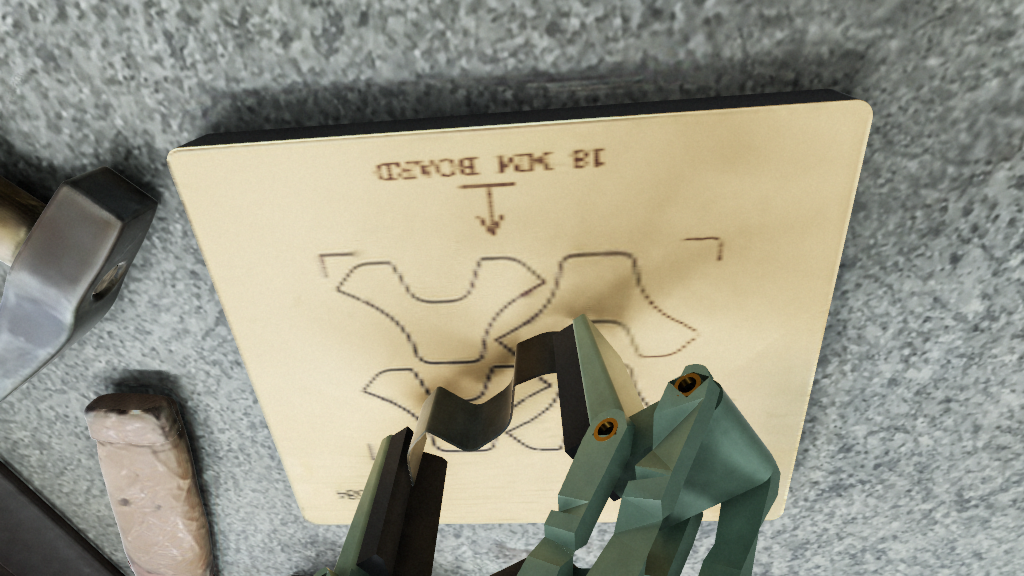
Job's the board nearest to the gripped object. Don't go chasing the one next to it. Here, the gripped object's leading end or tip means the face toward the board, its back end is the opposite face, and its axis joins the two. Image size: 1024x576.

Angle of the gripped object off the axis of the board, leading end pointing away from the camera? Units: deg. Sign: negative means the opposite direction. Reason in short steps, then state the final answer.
If it were straight, the gripped object would be seen about 39° from end-on
It's seen about 35° from end-on
Its back end leans 39 - 35 = 4° nearer to the camera, so its leading end points further from the camera
Final answer: 4
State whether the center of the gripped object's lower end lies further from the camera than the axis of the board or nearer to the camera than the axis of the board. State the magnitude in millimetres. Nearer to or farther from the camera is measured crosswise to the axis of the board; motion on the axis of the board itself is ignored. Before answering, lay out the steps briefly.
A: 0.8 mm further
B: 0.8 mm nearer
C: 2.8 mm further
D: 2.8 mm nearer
Leading end at (488, 379), board at (521, 364)
Gap along the axis ≈ 6.6 mm
Pushed straight on, it lands at (489, 367)
Its miss has a component of 6.4 px further from the camera
Scale that way ≈ 2.28 px/mm
Offset = 6.4 / 2.28 = 2.8 mm
Final answer: C
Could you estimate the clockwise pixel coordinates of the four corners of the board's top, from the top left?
(158, 147), (879, 96), (782, 521), (305, 526)
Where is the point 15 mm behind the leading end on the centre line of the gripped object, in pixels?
(483, 406)
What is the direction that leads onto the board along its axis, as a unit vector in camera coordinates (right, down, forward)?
[0.05, -0.48, 0.87]
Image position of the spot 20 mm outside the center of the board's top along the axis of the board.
(519, 402)
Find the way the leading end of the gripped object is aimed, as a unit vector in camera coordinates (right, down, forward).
[0.05, -0.43, 0.90]
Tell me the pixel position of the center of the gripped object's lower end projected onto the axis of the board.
(520, 376)
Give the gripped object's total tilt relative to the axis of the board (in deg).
3 deg
